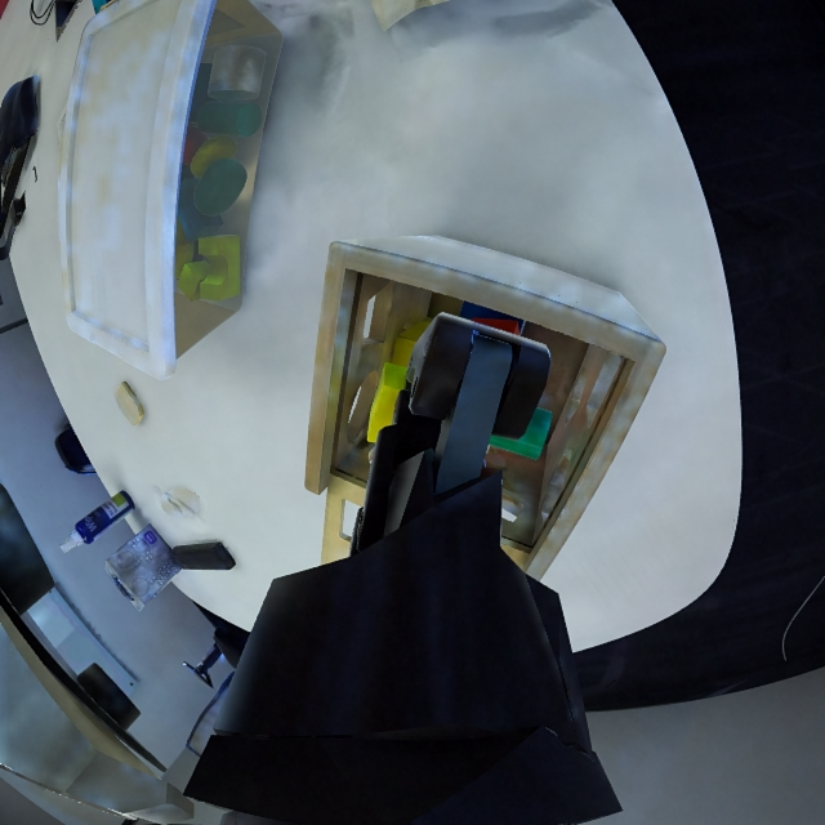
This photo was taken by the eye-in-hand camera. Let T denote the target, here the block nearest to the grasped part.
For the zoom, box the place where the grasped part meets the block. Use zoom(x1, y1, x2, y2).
zoom(360, 300, 540, 480)
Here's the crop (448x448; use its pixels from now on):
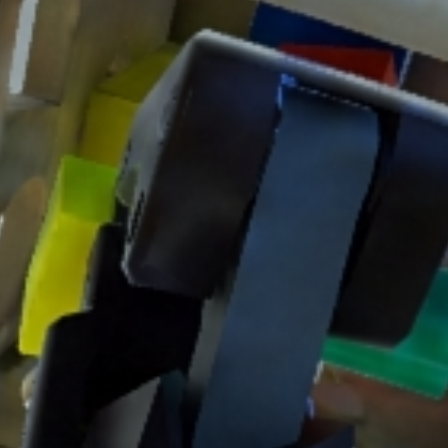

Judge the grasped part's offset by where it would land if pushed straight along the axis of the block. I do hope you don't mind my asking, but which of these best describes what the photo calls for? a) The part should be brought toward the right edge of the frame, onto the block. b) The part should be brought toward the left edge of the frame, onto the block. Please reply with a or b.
b

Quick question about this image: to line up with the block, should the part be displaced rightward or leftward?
It should be displaced leftward.

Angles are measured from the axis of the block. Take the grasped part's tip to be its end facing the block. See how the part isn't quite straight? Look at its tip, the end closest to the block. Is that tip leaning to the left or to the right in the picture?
Left

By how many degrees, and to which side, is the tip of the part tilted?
23° to the left

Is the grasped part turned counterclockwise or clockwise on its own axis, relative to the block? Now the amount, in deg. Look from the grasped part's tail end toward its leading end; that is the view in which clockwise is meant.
6 degrees clockwise

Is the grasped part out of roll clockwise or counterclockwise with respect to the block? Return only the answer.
clockwise

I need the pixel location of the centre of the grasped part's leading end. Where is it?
(112, 236)

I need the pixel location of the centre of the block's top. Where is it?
(132, 157)

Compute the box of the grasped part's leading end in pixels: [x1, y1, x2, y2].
[25, 152, 203, 314]

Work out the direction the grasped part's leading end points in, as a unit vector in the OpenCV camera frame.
[-0.04, -0.46, 0.89]

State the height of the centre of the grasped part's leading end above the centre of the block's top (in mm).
46.8

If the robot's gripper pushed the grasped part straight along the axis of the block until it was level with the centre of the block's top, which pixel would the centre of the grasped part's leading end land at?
(183, 166)
